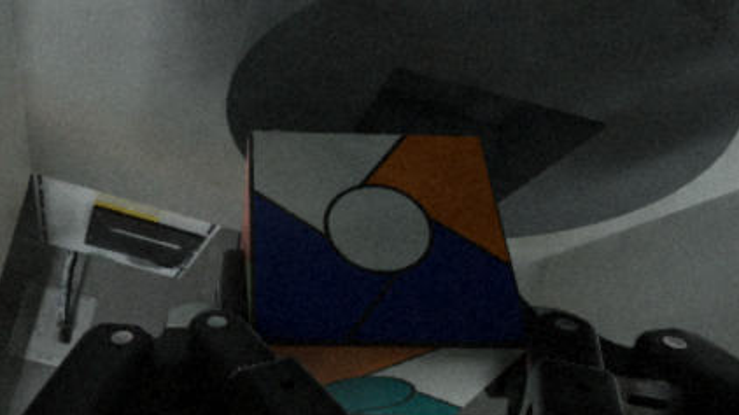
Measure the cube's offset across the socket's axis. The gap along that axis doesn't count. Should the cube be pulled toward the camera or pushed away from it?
pushed
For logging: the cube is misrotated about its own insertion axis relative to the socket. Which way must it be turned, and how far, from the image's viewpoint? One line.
clockwise 7.5 degrees
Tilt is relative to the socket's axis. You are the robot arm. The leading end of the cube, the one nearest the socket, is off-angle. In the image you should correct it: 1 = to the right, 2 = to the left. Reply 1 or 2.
1
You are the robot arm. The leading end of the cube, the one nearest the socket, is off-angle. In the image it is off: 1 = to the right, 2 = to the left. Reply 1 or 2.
2
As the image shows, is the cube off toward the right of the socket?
No
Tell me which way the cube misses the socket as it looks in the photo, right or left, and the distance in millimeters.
Left, 27.7 millimeters
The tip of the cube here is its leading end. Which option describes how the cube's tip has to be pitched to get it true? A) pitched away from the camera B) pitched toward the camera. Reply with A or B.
B
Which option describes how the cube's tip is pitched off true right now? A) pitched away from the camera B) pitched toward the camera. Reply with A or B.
A
